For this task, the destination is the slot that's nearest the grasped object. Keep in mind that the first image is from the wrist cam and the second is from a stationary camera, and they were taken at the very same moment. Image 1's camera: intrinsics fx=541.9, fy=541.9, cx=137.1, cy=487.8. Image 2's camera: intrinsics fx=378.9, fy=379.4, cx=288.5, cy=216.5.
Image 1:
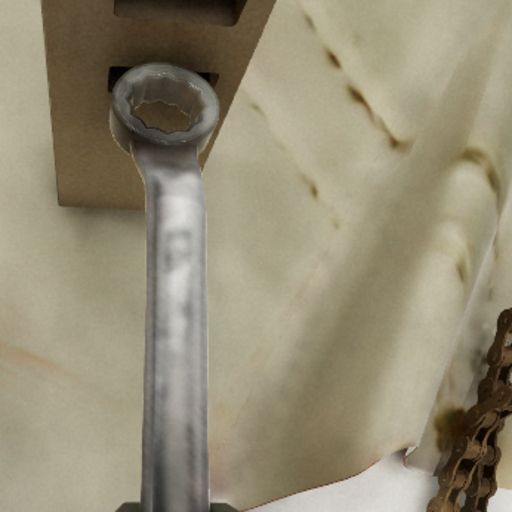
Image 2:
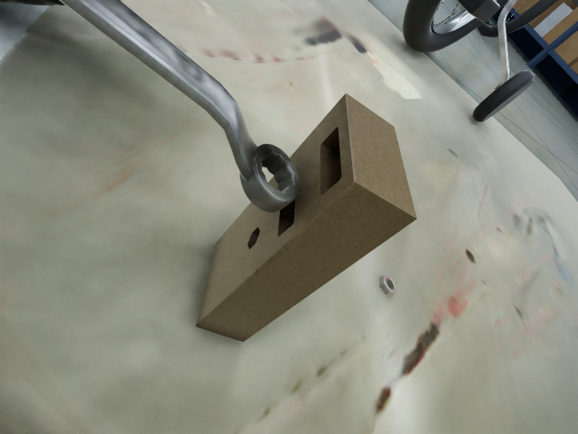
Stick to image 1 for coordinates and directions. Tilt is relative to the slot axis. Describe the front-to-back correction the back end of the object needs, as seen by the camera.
Leaning away from the camera

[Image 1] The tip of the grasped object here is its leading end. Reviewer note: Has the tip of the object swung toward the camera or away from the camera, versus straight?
The tip has swung 8° away from the camera.

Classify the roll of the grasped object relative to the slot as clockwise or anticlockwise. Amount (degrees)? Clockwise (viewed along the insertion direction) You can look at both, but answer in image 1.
Clockwise, 1°

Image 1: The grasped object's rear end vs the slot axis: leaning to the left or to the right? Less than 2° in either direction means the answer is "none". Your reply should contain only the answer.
none

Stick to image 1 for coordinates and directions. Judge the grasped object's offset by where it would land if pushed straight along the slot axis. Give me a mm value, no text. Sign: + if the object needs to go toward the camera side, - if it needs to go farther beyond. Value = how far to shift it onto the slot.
-4.3

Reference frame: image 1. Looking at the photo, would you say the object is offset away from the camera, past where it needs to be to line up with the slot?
No
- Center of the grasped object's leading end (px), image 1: (162, 75)
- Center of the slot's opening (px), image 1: (162, 83)
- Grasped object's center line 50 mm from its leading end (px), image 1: (162, 287)
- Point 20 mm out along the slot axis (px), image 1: (162, 171)
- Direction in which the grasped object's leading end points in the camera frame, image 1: [0.00, -1.00, 0.08]
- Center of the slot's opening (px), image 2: (287, 203)
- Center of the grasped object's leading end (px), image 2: (292, 193)
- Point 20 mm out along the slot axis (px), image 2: (236, 176)
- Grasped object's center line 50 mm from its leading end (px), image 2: (159, 96)
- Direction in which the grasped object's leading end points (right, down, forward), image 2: [0.74, 0.50, 0.45]
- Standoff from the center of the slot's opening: 0.9 mm
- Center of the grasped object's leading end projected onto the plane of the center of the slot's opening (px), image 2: (294, 194)
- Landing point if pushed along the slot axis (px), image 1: (162, 70)

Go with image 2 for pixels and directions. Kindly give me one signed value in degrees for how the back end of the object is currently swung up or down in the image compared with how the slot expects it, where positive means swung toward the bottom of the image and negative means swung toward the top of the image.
-7°

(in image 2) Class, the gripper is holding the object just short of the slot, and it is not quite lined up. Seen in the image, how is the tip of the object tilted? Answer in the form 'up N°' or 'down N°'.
down 7°
